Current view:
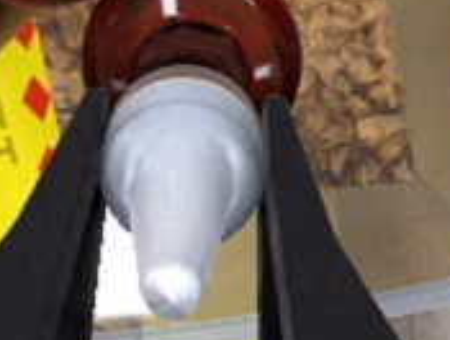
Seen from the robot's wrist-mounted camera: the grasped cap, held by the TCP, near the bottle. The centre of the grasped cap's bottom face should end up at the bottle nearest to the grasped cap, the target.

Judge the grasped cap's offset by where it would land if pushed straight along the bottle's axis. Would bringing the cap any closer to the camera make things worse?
No
